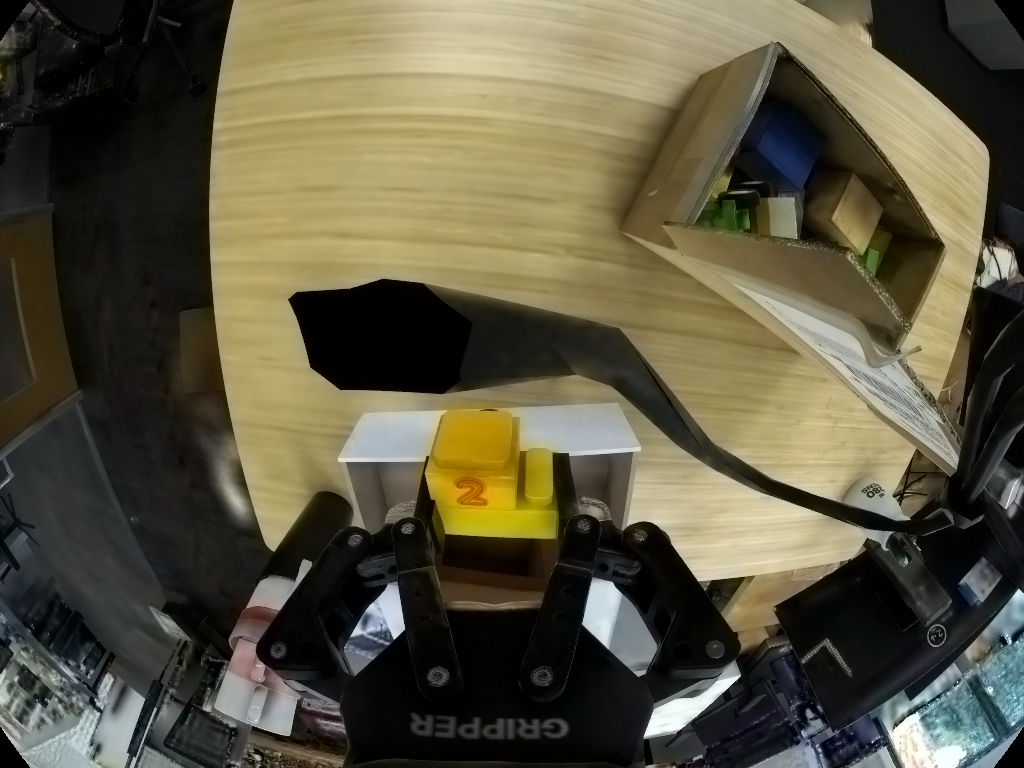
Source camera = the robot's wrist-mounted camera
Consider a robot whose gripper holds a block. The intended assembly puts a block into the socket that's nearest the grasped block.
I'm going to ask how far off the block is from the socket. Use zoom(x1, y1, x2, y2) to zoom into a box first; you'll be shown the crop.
zoom(380, 330, 650, 600)
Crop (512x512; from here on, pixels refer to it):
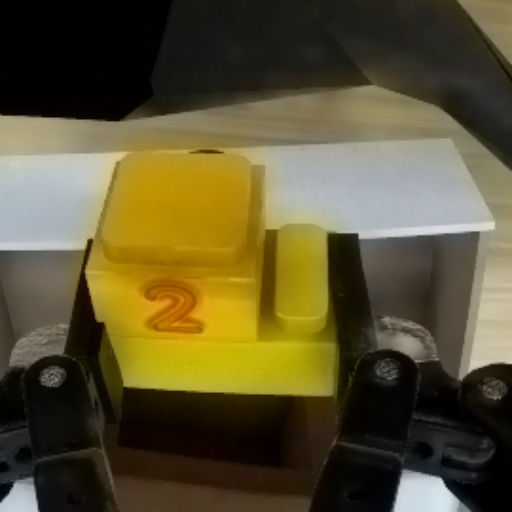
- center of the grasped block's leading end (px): [227, 335]
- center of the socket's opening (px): [216, 412]
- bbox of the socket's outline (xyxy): [117, 354, 314, 471]
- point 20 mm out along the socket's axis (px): [232, 358]
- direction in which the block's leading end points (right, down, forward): [0.02, 0.80, 0.59]
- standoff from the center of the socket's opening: 3.61 cm
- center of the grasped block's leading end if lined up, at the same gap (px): [247, 310]
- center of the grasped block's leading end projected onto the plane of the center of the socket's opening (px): [197, 438]
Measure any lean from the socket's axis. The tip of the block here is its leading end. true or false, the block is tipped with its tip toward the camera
false
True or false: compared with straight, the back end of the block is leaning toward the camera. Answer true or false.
true
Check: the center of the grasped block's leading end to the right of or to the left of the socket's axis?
left
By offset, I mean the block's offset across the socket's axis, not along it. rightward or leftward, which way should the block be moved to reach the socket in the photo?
rightward
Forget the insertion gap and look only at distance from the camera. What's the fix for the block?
Move it away from the camera.
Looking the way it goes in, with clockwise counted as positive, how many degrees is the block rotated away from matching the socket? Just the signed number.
+4.5
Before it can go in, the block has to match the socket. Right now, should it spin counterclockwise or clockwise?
counterclockwise
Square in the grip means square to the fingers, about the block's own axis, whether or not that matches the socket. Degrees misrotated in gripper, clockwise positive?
+3.8°
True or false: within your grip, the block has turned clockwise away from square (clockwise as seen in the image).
True
